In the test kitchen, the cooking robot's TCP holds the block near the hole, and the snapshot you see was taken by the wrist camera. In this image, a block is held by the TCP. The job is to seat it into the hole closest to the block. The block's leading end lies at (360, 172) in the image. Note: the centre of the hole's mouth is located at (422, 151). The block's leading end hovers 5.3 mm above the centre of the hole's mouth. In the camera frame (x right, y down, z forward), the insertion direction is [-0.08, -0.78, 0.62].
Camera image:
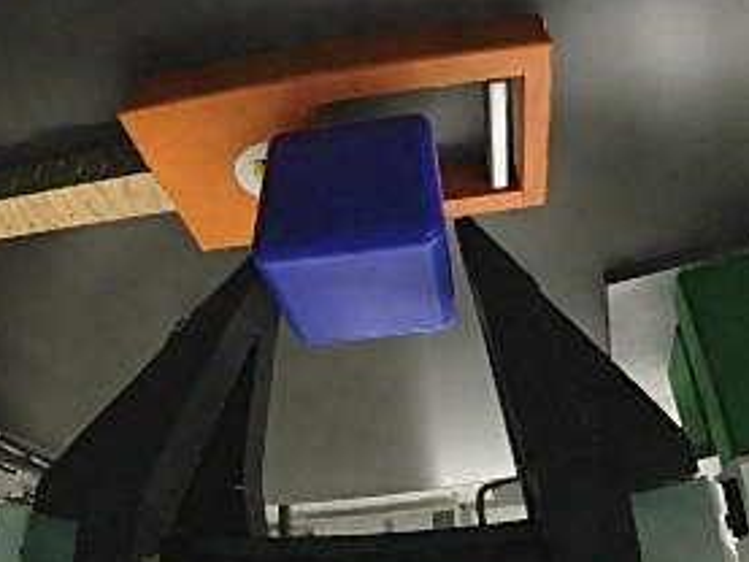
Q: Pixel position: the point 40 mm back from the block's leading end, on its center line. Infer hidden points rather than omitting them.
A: (361, 297)
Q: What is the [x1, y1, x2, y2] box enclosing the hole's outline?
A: [302, 75, 523, 215]
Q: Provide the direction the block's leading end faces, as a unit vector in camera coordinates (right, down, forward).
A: [-0.06, -0.73, 0.68]
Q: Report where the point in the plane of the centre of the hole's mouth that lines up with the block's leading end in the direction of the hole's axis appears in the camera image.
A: (360, 158)
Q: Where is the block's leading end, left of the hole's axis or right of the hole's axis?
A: Left
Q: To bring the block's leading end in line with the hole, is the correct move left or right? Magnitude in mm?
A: Right, 17.0 mm
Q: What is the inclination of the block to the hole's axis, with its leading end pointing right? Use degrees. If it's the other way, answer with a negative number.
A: 1.0
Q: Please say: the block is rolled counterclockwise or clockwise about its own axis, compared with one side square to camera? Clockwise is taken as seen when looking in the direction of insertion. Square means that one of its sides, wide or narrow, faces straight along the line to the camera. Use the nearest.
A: Counterclockwise
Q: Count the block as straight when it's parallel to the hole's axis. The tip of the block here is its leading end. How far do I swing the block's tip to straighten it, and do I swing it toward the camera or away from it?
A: 4.4°, toward the camera
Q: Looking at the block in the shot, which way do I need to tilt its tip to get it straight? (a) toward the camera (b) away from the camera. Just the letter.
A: a
